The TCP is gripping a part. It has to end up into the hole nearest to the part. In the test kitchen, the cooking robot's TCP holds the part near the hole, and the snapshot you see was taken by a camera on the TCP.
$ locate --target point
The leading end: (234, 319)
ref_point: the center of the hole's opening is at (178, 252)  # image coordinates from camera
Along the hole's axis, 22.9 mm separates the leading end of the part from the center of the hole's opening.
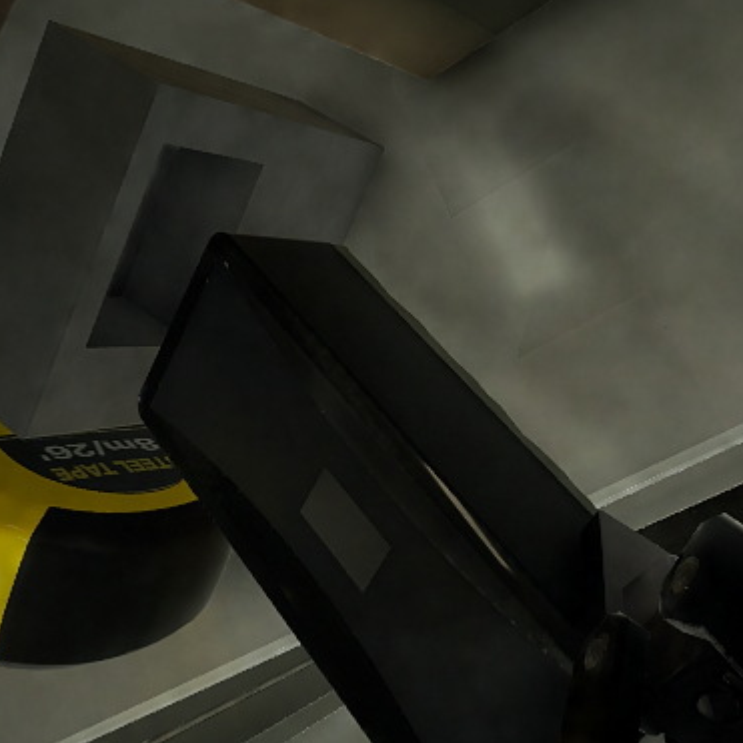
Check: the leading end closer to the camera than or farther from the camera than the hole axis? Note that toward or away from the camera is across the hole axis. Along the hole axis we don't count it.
closer
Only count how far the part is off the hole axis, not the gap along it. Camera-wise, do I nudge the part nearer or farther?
farther
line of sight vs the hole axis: 50.9°
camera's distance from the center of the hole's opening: 24.0 cm
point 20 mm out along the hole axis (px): (242, 294)
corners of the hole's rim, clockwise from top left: (163, 142), (264, 164), (190, 345), (84, 348)
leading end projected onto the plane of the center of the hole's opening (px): (160, 270)
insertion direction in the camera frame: [-0.81, -0.48, 0.33]
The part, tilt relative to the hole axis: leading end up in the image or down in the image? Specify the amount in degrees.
up, 12.7°
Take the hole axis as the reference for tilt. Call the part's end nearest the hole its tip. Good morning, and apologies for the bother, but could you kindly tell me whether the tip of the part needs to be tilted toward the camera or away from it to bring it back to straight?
Toward
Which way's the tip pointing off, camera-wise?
Away from the camera.
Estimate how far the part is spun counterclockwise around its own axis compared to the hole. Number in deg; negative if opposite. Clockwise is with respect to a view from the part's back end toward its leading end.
6.0
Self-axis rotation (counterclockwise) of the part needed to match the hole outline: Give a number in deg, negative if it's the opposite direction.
-6.0
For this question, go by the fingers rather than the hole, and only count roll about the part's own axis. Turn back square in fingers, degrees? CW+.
+7.6°
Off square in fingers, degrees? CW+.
-7.6°
